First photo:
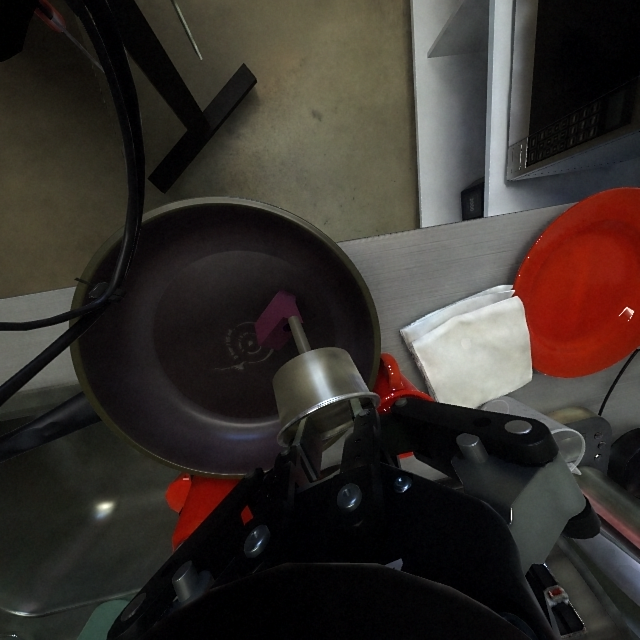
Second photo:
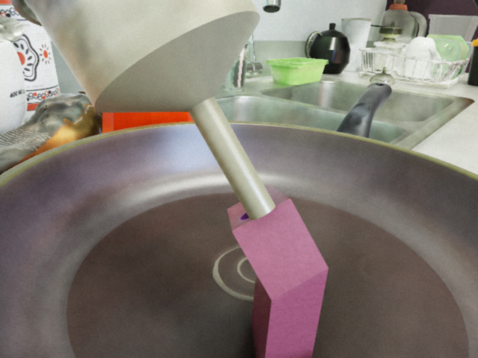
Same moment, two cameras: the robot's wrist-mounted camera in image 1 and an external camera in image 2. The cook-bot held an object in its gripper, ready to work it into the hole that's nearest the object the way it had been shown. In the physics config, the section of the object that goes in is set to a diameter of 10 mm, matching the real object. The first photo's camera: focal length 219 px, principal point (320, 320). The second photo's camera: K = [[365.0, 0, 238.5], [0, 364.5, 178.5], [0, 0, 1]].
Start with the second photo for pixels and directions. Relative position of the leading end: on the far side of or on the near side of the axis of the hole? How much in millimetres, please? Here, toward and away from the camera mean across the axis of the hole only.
10.6 mm to the near side
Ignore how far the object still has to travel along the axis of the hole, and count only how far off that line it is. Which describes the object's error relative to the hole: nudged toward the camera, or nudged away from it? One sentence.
It's nudged toward the camera.
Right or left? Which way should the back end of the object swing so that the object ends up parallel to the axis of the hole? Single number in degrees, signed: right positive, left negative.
0.5
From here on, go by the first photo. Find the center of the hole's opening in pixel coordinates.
(288, 327)
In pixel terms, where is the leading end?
(293, 319)
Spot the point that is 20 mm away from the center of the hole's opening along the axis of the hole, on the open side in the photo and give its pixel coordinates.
(294, 343)
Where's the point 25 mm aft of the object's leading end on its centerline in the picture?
(301, 340)
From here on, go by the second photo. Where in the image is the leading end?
(262, 212)
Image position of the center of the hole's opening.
(254, 211)
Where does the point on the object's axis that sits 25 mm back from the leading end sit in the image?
(227, 150)
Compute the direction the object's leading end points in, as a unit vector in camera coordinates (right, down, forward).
[0.49, 0.86, 0.12]
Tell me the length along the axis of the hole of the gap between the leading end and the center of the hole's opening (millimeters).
0.6
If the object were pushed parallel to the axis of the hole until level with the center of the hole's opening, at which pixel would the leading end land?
(263, 214)
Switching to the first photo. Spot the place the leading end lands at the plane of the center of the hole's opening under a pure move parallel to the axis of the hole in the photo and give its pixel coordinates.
(293, 319)
